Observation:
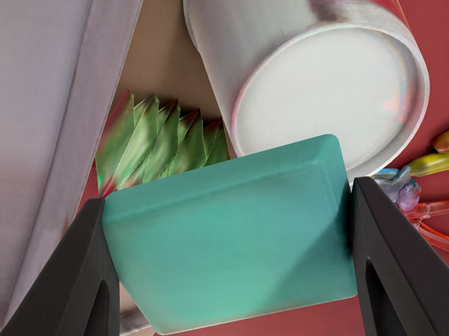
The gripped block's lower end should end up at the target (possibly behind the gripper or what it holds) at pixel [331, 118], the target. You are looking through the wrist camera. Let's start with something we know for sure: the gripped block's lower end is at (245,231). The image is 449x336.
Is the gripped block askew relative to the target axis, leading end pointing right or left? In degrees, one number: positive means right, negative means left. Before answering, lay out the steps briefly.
Leading end at (245,231)
10 mm back along its center line: (248,268)
If it were straight, that would be at (253,267)
The difference has a component of 5.1 px left
At about 5.04 px/mm, that's 5.1 / 5.04 = 1.0 mm
Its tail end leans asin(1.0 / 10) = 6° that way, so its leading end points right
Final answer: 6

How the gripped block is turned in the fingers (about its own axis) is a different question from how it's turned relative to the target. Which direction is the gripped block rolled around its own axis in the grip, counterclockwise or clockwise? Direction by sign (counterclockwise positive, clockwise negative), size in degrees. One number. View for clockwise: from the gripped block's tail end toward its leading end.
14

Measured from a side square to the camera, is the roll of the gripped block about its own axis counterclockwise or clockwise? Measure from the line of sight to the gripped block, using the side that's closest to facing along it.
counterclockwise

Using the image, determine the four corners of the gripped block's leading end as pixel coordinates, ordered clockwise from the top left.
(100,192), (336,128), (368,263), (176,308)

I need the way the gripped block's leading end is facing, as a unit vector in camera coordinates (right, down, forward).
[-0.05, -0.66, 0.75]

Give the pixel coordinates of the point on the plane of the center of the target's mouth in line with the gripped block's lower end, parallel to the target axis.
(222,132)
